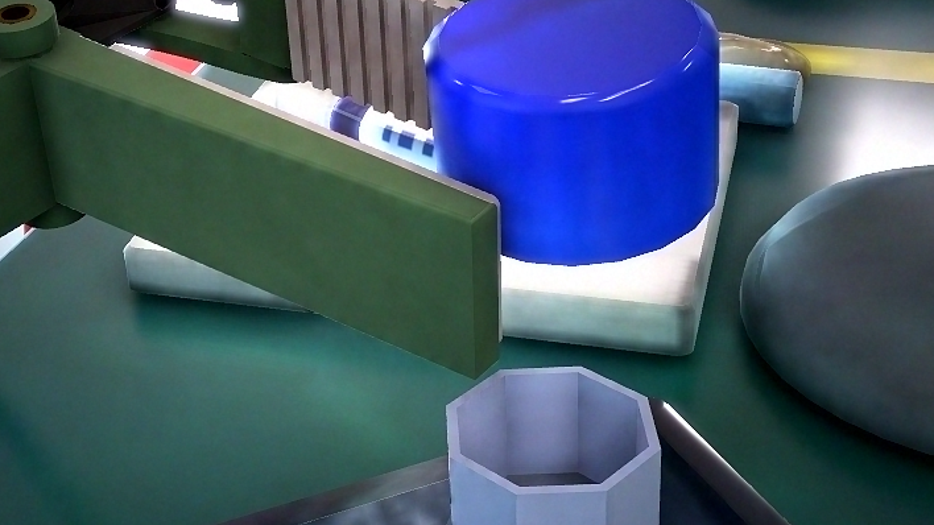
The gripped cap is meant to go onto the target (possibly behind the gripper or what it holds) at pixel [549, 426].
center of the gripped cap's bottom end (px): (576, 184)
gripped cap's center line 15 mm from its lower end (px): (570, 79)
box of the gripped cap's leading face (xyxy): [440, 113, 718, 266]
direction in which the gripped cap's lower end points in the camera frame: [0.14, 0.84, 0.53]
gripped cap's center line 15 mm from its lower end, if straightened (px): (576, 74)
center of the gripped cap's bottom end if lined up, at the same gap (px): (547, 206)
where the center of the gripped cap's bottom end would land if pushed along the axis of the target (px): (576, 401)

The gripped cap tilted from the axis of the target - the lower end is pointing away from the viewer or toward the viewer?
away

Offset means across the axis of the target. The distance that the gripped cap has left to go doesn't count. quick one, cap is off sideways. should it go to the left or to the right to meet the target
to the left

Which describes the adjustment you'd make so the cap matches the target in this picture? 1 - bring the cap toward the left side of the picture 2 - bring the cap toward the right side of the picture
1

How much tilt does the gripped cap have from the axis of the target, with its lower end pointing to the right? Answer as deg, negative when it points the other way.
2.7

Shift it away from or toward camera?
Toward

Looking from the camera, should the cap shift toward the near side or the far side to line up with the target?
Near side
